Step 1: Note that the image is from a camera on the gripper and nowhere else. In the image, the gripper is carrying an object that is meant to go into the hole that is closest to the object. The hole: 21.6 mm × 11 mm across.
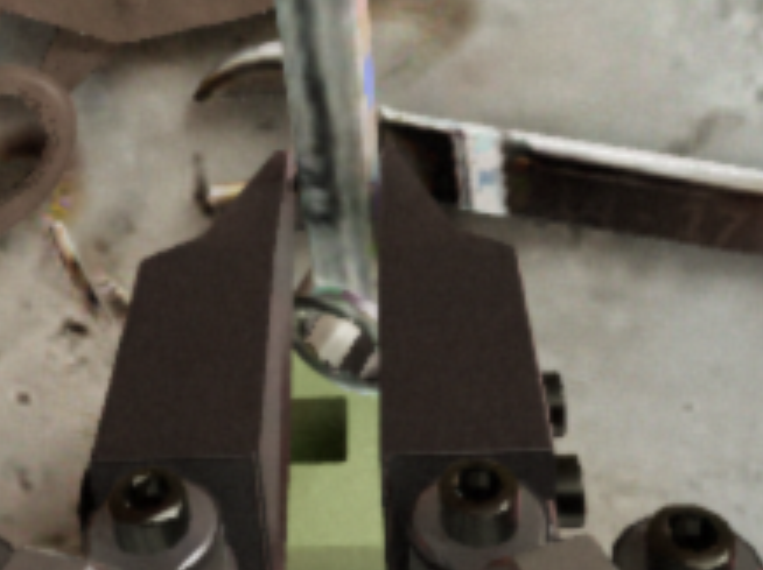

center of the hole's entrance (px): (273, 430)
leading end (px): (360, 369)
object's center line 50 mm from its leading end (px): (320, 75)
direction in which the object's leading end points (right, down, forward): [0.10, 0.78, 0.61]
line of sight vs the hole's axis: 34°
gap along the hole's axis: 20 mm
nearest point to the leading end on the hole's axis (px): (258, 346)
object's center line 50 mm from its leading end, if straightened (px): (335, 79)
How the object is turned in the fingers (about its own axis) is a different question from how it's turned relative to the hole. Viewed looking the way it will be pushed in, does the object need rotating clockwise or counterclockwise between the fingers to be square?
counterclockwise
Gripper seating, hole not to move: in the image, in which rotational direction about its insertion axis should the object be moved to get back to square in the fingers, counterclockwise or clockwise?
Counterclockwise
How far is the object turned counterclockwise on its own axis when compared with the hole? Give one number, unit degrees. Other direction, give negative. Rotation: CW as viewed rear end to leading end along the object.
-27
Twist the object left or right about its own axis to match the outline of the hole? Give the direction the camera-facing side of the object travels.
right
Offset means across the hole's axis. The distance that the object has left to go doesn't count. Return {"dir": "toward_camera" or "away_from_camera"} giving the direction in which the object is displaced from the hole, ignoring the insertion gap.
{"dir": "toward_camera"}
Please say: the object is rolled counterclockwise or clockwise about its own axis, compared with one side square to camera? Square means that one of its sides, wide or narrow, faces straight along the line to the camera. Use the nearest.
clockwise
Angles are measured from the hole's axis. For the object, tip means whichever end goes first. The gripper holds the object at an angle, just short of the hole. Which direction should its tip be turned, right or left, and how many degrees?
Left, 2 degrees
